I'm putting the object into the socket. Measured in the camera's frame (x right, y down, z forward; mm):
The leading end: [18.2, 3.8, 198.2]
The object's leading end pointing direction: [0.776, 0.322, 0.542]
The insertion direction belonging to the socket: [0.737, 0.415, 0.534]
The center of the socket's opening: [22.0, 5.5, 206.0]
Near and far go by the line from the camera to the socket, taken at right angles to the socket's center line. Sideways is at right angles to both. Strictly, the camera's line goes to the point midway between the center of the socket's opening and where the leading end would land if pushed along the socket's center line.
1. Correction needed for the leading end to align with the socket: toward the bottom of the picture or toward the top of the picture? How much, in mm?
0 mm

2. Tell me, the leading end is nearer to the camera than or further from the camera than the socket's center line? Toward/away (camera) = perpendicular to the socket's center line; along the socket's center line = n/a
Nearer

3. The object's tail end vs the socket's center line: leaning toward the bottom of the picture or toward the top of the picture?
Down
